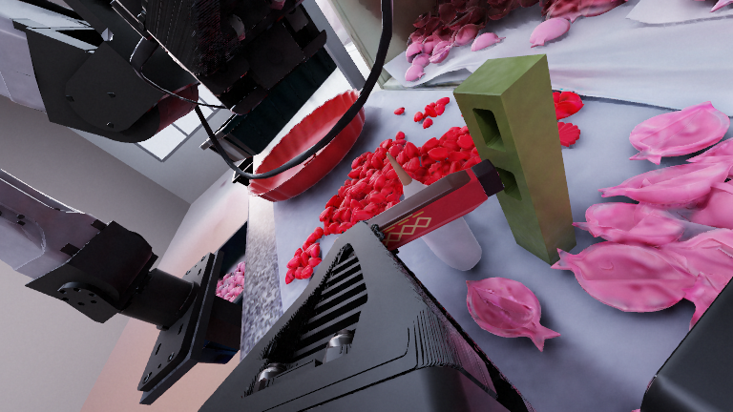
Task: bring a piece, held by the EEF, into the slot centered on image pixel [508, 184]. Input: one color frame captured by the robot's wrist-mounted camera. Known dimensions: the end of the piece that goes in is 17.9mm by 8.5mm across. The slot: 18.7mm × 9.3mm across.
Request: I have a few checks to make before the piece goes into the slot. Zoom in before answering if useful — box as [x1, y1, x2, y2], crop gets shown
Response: [340, 60, 610, 330]
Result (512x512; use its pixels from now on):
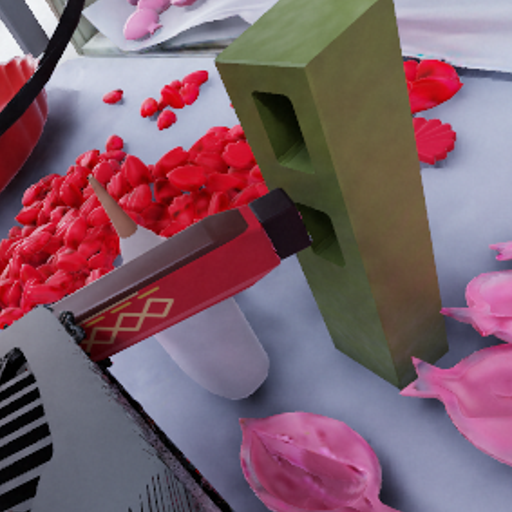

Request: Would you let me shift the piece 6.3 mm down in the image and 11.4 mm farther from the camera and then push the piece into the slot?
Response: No. Tilt the piece's back end 15° down in the image and 16° closer to the camera, pivoting on its leading end. Roll it 2° counterclockwise, as seen from its back end. Then make that move, and push it straight in.

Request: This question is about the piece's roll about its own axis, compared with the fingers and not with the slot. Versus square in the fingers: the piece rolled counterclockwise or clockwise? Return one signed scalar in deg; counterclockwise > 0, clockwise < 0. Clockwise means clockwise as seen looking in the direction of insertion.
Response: -9
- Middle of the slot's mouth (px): (320, 235)
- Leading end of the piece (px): (297, 215)
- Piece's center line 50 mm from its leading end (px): (94, 323)
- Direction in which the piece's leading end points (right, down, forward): [0.80, -0.48, -0.36]
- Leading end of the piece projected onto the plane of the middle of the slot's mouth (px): (315, 198)
